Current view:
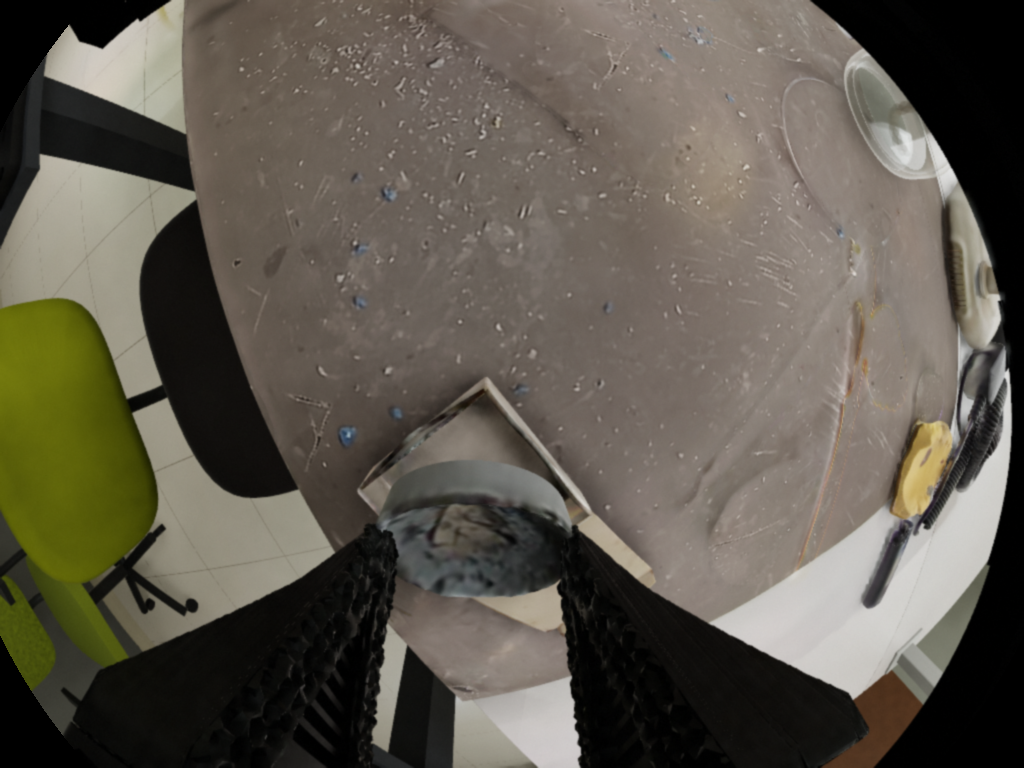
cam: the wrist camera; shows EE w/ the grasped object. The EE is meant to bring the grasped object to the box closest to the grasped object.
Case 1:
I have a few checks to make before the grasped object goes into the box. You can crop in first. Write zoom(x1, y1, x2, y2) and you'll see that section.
zoom(330, 290, 720, 680)
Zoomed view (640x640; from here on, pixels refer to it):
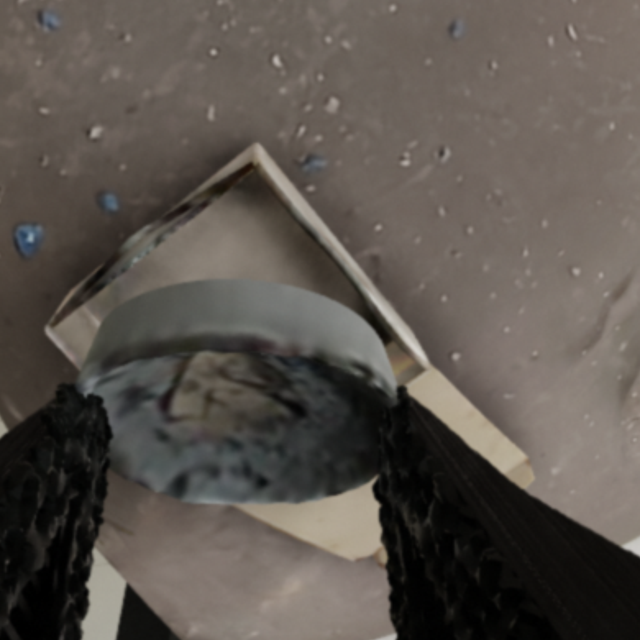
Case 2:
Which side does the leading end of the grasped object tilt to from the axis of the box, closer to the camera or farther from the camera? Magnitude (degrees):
closer, 22°
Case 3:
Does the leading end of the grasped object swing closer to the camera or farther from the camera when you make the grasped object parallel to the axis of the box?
farther
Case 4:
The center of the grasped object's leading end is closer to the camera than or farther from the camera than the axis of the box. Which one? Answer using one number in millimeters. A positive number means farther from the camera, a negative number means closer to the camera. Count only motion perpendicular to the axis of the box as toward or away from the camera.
-3.1
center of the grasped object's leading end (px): (238, 376)
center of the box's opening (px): (239, 357)
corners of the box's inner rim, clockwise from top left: (48, 330), (255, 167), (427, 372), (227, 499)
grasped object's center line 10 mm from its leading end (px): (236, 427)
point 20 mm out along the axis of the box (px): (235, 422)
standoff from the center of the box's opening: 11.2 mm
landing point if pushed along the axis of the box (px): (239, 343)
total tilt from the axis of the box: 22°
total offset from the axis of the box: 3.1 mm
